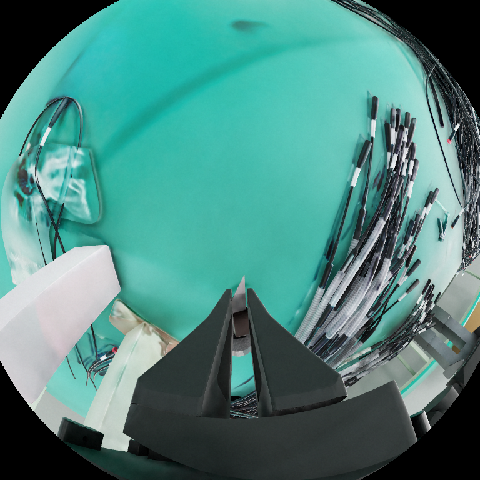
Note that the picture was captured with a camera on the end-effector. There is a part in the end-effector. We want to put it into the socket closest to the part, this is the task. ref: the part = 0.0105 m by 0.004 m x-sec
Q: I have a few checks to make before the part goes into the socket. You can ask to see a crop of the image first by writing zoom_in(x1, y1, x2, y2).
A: zoom_in(200, 290, 300, 390)
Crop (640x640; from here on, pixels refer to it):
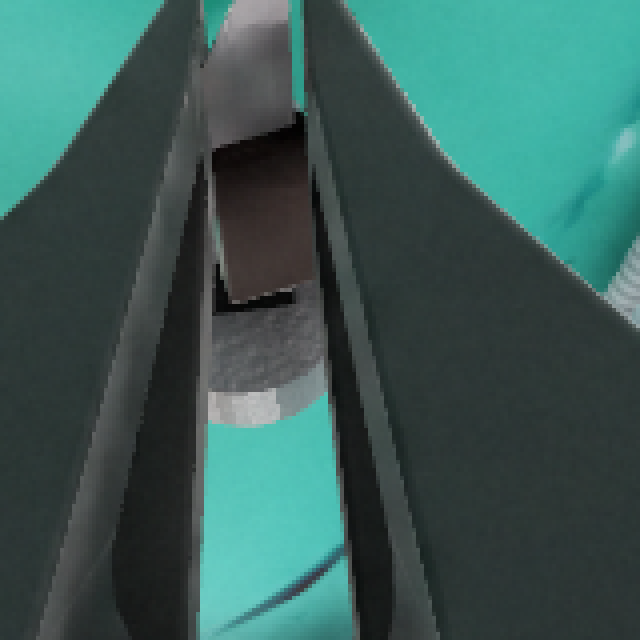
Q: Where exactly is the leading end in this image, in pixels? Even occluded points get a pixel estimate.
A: (270, 282)
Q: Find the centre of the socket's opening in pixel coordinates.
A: (238, 285)
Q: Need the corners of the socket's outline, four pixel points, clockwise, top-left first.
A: (179, 266), (290, 253), (298, 304), (184, 318)
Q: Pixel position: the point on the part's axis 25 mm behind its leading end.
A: (260, 176)
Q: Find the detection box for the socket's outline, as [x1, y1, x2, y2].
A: [179, 253, 298, 318]
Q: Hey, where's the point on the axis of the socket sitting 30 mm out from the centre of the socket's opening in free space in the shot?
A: (220, 178)
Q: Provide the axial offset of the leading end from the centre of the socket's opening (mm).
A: 0.9
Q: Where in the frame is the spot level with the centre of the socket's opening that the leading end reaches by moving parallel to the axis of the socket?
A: (270, 284)
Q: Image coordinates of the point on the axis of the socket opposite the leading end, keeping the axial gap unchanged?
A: (238, 283)
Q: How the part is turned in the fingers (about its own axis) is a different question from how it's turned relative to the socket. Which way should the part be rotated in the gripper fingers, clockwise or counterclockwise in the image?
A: Clockwise
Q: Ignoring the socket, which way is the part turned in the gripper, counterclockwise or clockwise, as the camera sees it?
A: It's turned counterclockwise in the gripper.
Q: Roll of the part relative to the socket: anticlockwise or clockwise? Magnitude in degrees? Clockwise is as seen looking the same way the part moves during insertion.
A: 11° anticlockwise
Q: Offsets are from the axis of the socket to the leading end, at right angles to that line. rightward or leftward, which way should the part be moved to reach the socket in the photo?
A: leftward
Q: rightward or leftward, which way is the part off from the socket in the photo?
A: rightward
